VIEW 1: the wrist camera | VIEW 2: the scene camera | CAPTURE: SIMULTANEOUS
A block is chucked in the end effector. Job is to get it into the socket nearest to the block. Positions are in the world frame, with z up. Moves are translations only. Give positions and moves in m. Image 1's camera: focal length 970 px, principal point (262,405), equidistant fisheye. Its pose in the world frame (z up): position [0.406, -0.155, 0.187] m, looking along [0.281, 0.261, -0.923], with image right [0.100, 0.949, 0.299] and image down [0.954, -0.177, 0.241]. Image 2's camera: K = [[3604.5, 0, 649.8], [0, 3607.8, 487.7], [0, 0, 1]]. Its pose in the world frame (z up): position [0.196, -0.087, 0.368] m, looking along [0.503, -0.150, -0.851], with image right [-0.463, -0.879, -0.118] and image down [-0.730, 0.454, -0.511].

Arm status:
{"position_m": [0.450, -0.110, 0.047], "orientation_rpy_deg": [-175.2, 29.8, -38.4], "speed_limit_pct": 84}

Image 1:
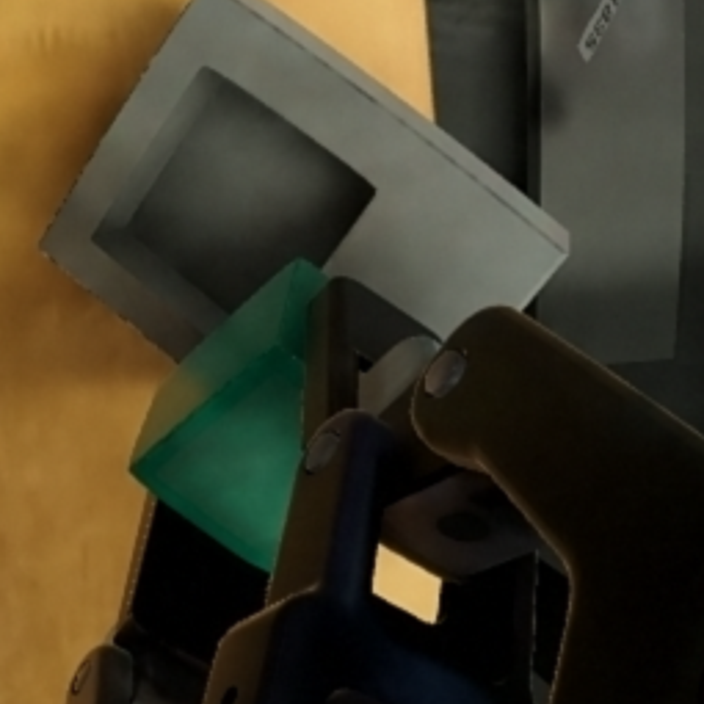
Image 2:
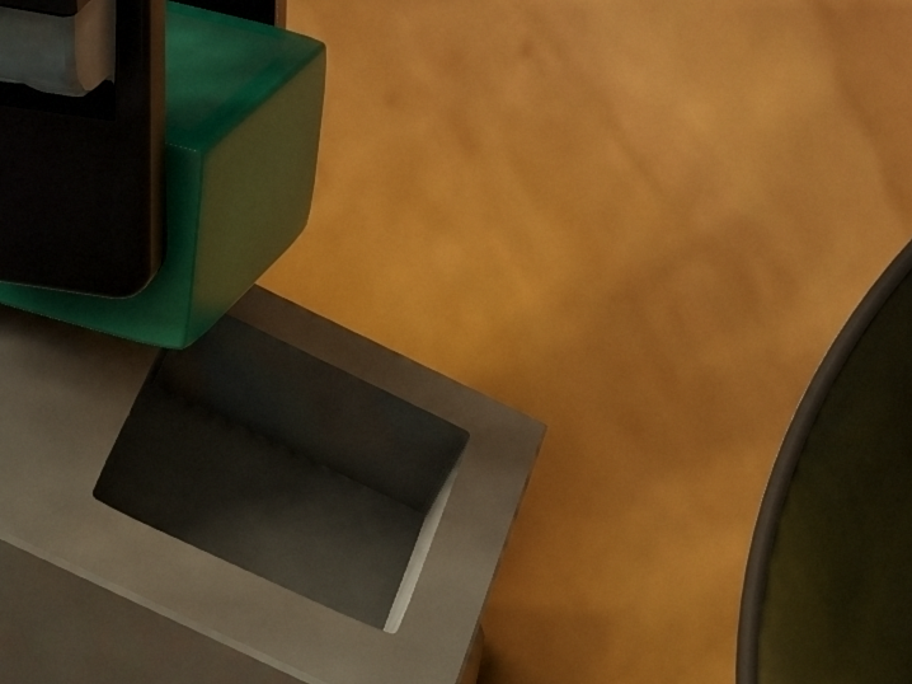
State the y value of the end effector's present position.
-0.110 m

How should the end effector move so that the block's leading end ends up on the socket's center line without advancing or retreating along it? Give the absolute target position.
[0.422, -0.120, 0.040]
